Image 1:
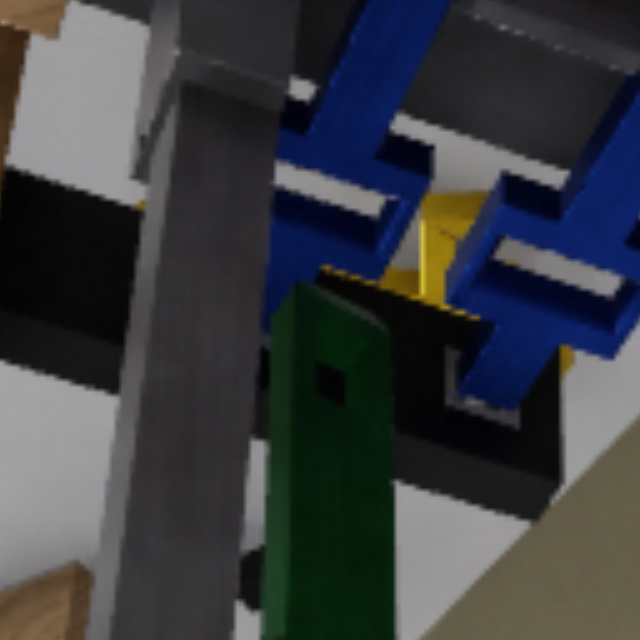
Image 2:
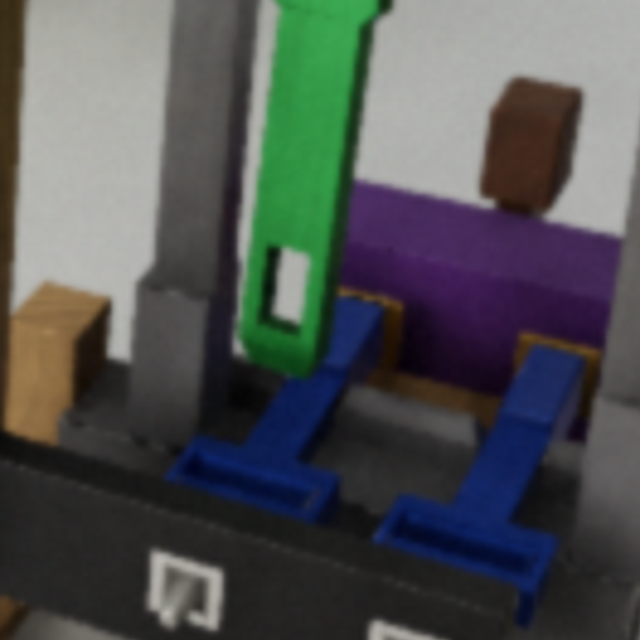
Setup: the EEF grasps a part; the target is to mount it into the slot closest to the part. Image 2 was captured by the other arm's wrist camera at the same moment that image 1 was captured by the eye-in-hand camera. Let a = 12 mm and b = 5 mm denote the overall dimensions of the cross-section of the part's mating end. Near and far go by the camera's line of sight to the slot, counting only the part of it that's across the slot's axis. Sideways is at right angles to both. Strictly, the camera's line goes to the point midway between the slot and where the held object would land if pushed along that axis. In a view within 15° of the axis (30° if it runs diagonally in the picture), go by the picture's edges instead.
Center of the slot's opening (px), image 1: (314, 203)
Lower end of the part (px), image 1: (331, 302)
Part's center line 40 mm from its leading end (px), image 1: (330, 560)
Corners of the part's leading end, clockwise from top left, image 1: (298, 271), (380, 312), (364, 333), (283, 293)
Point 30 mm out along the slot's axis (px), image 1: (300, 395)
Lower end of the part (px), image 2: (279, 369)
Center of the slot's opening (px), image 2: (251, 479)
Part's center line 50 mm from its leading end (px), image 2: (322, 49)
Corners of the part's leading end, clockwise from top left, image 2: (242, 361), (252, 355), (317, 377), (308, 384)
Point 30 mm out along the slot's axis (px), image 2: (268, 304)
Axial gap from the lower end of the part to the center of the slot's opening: 0.0182 m
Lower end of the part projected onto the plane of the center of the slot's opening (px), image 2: (269, 473)
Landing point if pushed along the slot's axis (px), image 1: (339, 189)
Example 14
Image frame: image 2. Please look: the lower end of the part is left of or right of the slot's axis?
Right
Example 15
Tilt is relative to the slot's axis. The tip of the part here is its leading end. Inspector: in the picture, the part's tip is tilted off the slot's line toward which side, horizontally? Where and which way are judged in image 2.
Left
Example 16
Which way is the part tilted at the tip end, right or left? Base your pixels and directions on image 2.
Left
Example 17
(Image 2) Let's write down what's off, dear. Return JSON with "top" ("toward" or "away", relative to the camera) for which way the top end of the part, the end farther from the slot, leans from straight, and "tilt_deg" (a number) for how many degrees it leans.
{"top": "away", "tilt_deg": 6}
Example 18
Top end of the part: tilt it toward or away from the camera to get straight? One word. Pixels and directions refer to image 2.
toward
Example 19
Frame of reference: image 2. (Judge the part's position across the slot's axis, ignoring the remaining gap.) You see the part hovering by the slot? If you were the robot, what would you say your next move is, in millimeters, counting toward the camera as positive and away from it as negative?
+2.2 mm
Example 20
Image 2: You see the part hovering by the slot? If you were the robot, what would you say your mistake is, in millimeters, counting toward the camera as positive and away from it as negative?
-2.2 mm
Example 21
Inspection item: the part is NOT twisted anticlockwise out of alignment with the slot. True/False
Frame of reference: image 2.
True
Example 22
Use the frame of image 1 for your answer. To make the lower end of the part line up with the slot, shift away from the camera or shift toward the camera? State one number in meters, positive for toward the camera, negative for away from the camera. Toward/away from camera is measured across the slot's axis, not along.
-0.0021
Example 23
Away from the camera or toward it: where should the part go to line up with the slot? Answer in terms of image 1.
Away from it
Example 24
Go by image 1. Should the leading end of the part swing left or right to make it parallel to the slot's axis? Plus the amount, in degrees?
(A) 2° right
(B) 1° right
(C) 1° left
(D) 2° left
A
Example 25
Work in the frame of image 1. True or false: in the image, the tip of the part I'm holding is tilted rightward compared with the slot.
False
